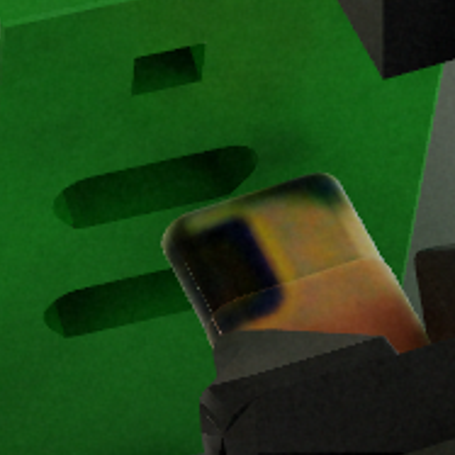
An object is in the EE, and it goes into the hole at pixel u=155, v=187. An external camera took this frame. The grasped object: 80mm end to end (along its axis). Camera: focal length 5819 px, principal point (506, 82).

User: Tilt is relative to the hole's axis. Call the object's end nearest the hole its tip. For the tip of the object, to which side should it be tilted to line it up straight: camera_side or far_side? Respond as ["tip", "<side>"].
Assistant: ["tip", "camera_side"]
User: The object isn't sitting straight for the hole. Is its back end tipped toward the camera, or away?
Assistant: Toward
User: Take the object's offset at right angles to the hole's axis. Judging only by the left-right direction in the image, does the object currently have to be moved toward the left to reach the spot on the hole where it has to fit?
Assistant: Yes
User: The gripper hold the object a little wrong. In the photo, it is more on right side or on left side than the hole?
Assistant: Right side
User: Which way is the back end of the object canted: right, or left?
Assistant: It's canted right.
